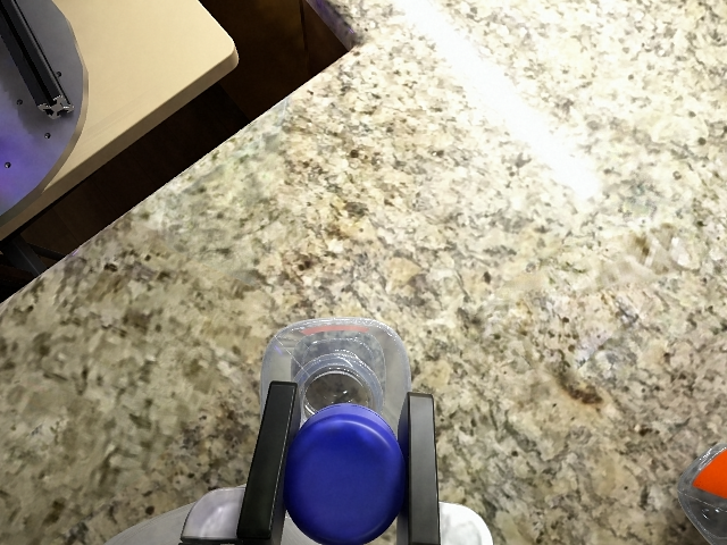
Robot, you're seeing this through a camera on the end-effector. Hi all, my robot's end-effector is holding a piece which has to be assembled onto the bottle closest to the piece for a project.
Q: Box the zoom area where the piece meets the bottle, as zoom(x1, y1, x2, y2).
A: zoom(180, 265, 460, 545)
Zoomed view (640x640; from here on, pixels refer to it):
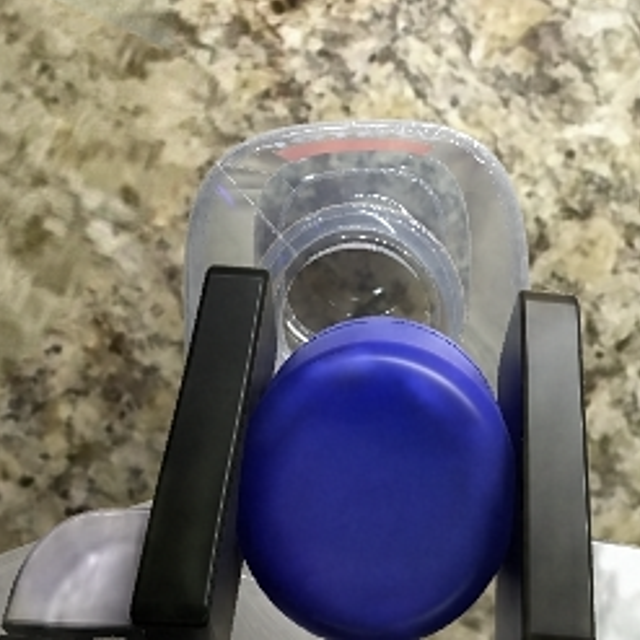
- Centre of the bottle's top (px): (354, 331)
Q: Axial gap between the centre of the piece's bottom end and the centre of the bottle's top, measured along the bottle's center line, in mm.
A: Can't tell exactly from nearly end-on: roughly 0 to 14 mm. A side view would settle it.
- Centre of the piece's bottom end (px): (378, 446)
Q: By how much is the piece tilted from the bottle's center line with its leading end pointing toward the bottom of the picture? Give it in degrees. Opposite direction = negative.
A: 0
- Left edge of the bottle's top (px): (257, 331)
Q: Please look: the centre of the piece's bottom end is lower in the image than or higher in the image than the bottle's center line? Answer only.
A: Lower
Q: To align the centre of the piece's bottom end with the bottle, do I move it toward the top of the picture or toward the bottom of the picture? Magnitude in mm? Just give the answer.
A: Up, 13 mm
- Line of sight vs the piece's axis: 13°
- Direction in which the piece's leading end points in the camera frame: [-0.02, 0.17, 0.99]
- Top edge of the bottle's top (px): (355, 233)
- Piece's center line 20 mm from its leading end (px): (375, 493)
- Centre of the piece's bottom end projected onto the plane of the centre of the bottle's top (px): (378, 433)
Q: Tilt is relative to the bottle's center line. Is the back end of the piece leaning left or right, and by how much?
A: Left, 2°
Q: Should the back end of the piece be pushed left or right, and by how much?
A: Right, 2°
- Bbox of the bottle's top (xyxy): [260, 235, 448, 430]
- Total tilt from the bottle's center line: 2°
